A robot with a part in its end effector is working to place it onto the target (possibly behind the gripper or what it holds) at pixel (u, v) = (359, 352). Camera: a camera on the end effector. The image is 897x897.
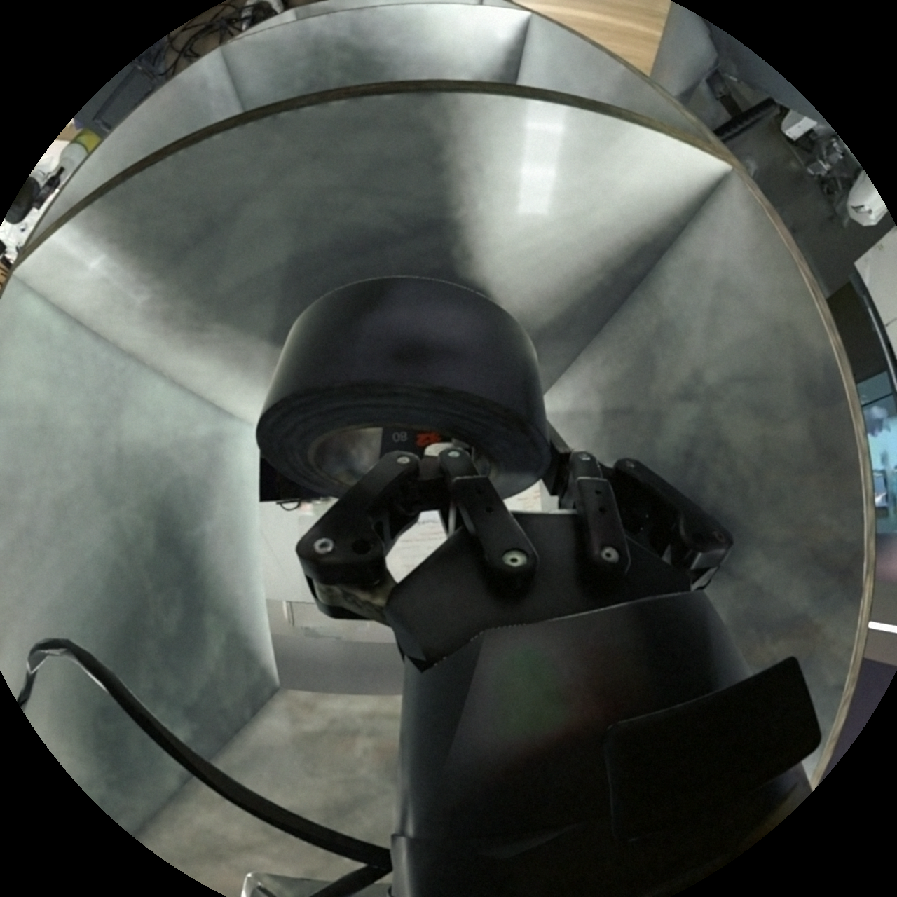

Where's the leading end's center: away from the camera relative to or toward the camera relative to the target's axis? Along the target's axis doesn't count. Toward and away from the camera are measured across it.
toward
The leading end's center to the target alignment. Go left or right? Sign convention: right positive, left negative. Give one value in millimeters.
-27
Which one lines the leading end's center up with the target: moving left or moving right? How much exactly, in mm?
left, 27 mm
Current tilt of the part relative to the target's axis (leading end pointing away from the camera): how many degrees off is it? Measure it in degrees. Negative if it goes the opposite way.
14
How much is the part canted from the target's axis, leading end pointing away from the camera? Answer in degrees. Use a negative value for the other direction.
14
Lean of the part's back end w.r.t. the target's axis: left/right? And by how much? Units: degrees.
left, 8°
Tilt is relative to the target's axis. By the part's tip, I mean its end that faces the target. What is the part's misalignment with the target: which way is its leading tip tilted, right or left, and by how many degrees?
Right, 8 degrees
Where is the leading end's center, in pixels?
[409, 379]
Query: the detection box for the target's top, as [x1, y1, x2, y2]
[11, 165, 736, 429]
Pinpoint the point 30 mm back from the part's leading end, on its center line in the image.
[404, 431]
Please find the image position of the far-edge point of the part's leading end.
[400, 437]
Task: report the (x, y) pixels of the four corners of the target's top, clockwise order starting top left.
[11, 272], [736, 165], [530, 411], [260, 429]
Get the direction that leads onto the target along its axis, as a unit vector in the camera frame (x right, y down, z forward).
[-0.07, -0.98, 0.19]
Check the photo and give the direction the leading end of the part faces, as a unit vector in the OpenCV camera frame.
[0.02, -0.90, 0.44]
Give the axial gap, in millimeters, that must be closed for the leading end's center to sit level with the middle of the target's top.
29 mm
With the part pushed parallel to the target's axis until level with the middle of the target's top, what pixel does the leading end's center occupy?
[407, 330]
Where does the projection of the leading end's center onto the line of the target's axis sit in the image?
[358, 397]
